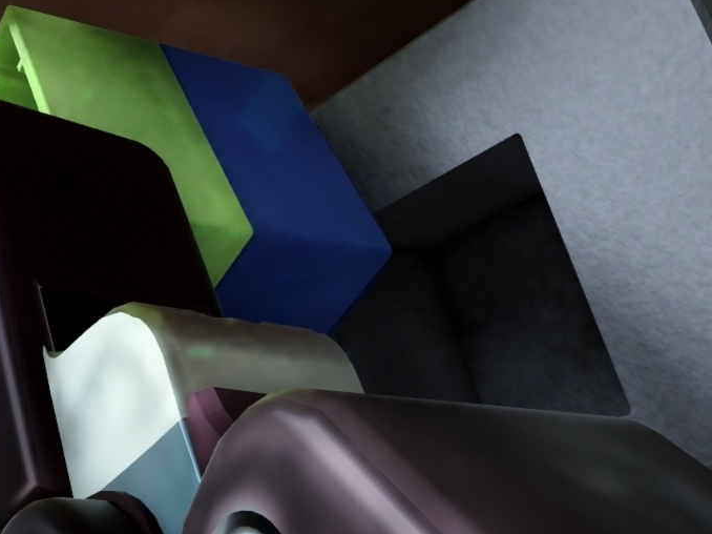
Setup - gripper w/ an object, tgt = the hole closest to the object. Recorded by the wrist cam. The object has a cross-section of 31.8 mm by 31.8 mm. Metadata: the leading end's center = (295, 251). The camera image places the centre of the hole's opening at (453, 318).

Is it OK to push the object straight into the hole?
Not yet. Tilt the object's rear end 5 degrees toward the bottom of the picture and 8 degrees to the near side, pivoting on its leading end. Twist it 20 degrees clockwise, as seen from its rear end. Shift the object 9 mm toward the bottom of the picture and 20 mm to the near side. Then slide it straight in.
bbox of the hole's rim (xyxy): [315, 131, 632, 490]
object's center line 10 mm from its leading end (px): (233, 243)
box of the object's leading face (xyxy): [212, 107, 400, 397]
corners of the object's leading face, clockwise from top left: (309, 107), (400, 255), (282, 397), (212, 248)
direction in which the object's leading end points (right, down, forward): [0.82, 0.12, 0.56]
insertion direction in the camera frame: [0.73, 0.03, 0.68]
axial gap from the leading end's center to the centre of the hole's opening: 6 mm
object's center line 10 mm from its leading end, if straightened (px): (241, 250)
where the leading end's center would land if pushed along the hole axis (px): (324, 252)
